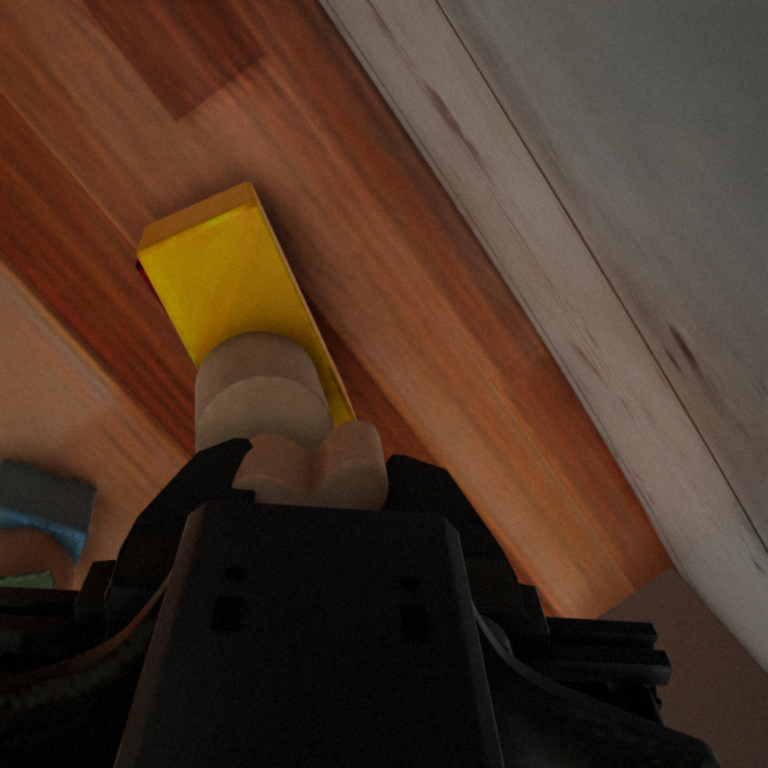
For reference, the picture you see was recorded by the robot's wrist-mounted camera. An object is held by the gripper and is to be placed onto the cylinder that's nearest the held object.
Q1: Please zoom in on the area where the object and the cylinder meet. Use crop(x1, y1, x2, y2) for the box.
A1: crop(80, 300, 480, 700)
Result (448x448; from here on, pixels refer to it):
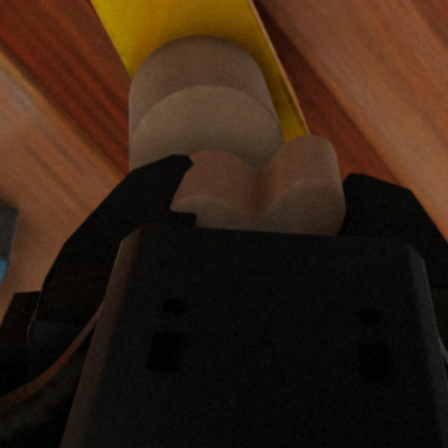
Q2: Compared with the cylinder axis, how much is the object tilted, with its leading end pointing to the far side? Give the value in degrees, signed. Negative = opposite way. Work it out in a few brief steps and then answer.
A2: Leading end at [269, 215]
10 mm back along its center line: [268, 236]
If it were straight, that would be at [277, 244]
The difference has a component of 9.8 px to the near side
At about 5.45 px/mm, that's 9.8 / 5.45 = 1.8 mm
Its rear end leans asin(1.8 / 10) = 10° that way, so its leading end points to the far side
So: +10
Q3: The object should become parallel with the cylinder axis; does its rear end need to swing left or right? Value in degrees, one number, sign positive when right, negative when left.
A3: +6
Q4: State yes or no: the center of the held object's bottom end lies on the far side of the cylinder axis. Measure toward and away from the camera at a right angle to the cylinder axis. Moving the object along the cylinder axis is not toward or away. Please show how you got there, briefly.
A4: Leading end at [269, 215], cylinder at [208, 158]
Gap along the axis ≈ 16.6 mm
Pushed straight on, it lands at [258, 173]
Its miss has a component of 25.5 px to the far side
Scale that way ≈ 4.94 px/mm
Offset = 25.5 / 4.94 = 5.2 mm
So: yes
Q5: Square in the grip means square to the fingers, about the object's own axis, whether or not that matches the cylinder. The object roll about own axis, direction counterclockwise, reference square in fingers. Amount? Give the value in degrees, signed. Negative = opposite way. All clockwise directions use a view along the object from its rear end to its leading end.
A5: +14
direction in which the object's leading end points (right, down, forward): [-0.05, -0.21, 0.98]
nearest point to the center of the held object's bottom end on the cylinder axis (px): [215, 199]
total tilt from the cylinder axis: 12°
